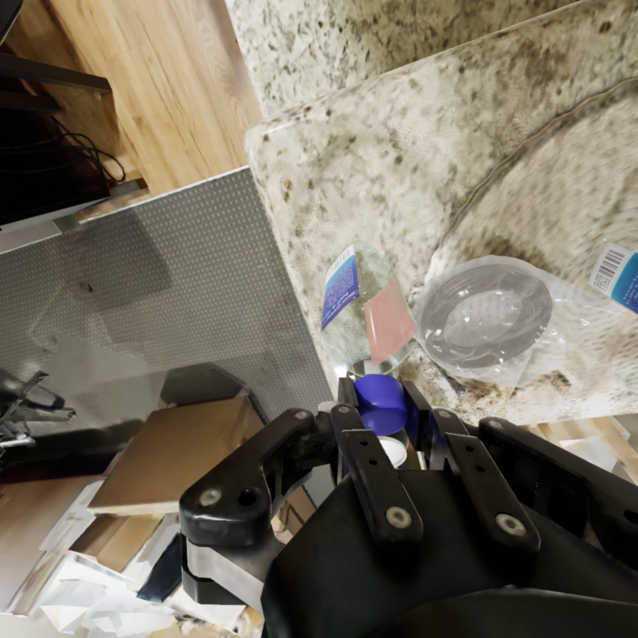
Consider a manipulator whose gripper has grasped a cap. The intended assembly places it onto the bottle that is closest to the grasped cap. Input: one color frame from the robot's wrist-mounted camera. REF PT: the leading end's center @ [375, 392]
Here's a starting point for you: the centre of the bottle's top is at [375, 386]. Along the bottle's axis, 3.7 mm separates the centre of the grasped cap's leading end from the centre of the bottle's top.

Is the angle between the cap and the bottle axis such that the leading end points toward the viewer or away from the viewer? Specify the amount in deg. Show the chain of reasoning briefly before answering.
If it were straight, the cap would be seen about 48° from end-on
It's seen about 51° from end-on
Its back end leans 51 - 48 = 3° away from the viewer, so its leading end points toward the viewer
So: Toward, 3 deg
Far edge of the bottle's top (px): [377, 401]
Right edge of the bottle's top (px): [397, 384]
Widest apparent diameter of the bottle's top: 44 px
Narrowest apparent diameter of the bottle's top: 30 px
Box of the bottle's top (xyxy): [353, 371, 397, 401]
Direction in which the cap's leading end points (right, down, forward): [0.04, -0.59, 0.81]
